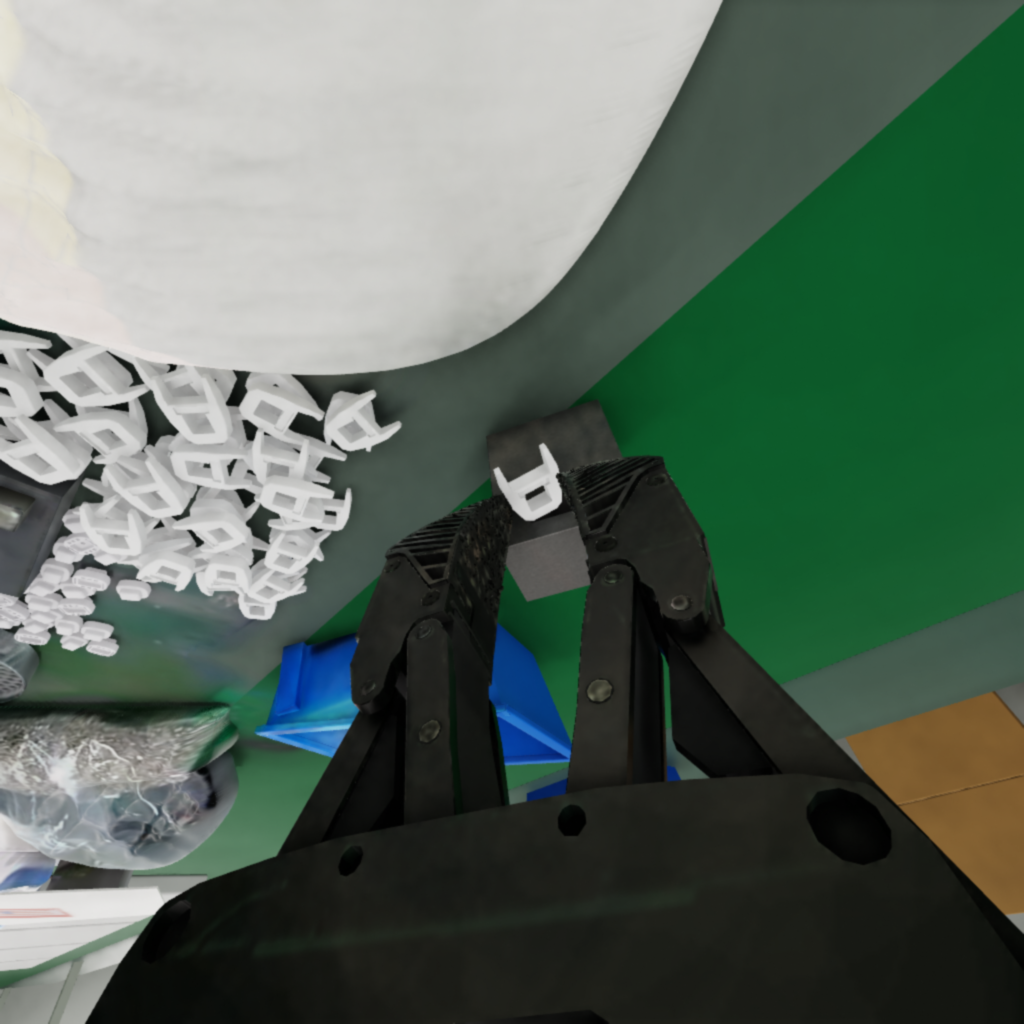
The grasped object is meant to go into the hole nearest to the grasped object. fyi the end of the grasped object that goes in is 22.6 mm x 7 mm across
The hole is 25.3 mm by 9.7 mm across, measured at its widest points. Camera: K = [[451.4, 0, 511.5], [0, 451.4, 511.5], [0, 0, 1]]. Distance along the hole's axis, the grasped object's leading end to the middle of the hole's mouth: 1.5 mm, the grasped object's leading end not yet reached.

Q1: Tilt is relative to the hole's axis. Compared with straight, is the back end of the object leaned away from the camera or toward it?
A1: Toward the camera
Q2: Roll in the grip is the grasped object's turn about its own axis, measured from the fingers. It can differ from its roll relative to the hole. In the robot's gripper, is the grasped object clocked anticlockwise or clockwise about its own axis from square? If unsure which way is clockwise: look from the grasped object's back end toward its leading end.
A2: Anticlockwise
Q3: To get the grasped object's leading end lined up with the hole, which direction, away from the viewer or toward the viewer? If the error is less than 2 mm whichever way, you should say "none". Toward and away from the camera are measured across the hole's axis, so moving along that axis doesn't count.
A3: none
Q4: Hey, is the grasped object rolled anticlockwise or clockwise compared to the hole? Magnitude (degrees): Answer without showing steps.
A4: Anticlockwise, 15°
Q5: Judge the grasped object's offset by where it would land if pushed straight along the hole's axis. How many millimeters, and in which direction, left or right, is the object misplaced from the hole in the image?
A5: 5 mm, left
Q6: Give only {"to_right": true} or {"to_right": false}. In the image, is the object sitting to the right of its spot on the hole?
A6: {"to_right": false}
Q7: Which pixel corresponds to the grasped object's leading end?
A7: (542, 509)
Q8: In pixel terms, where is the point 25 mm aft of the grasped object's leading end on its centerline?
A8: (525, 469)
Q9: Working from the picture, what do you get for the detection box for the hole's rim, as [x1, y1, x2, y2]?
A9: [524, 490, 586, 524]
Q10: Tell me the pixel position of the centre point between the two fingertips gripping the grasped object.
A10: (531, 482)
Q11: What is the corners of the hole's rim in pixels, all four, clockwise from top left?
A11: (524, 507), (581, 490), (586, 506), (527, 524)
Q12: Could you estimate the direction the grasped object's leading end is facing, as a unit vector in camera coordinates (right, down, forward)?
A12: [0.30, 0.59, 0.75]
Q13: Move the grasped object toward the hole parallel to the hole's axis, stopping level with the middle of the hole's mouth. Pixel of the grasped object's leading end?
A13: (543, 511)
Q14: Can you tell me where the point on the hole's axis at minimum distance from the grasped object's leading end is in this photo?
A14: (553, 504)
